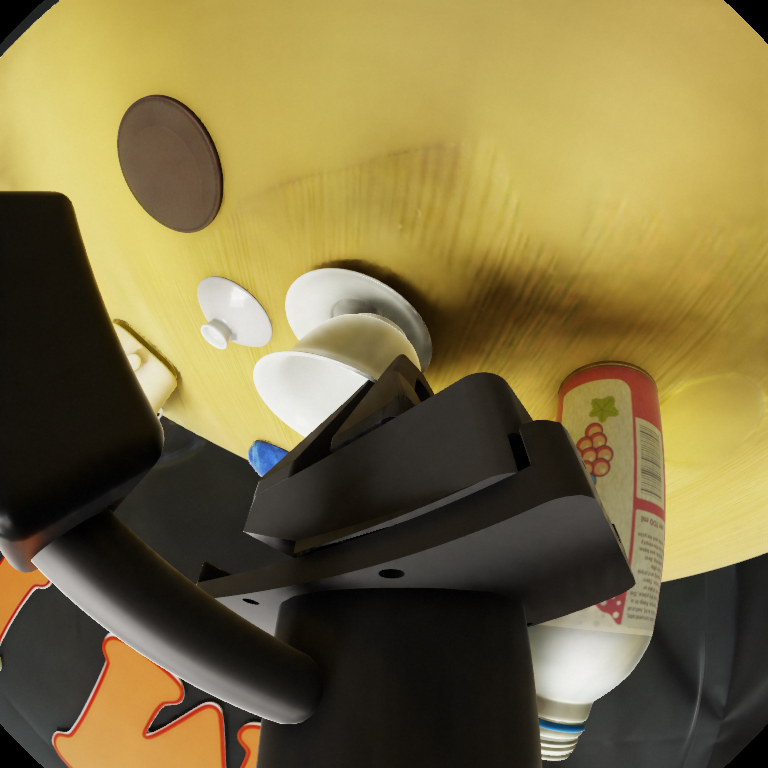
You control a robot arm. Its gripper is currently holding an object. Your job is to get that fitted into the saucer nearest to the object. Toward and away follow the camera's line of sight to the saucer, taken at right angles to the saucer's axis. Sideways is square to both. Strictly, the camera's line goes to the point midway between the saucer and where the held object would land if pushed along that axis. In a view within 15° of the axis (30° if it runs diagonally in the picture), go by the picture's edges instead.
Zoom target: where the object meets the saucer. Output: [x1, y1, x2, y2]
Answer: [280, 130, 660, 510]
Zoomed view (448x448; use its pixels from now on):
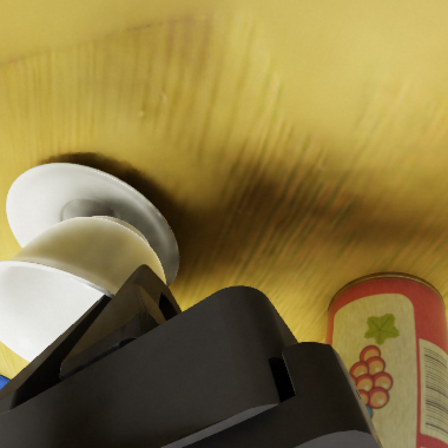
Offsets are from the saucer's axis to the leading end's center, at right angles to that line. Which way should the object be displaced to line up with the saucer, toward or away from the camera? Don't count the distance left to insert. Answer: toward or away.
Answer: away
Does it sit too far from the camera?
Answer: No.
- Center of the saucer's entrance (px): (87, 242)
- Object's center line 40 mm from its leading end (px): (78, 315)
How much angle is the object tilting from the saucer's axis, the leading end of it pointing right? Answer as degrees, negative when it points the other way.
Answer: -1
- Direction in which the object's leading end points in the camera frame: [0.34, -0.77, 0.54]
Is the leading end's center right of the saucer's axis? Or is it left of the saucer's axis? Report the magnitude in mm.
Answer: Right, 11.7 mm
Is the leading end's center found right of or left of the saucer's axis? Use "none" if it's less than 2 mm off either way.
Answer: Right
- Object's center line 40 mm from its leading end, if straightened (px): (77, 315)
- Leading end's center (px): (113, 245)
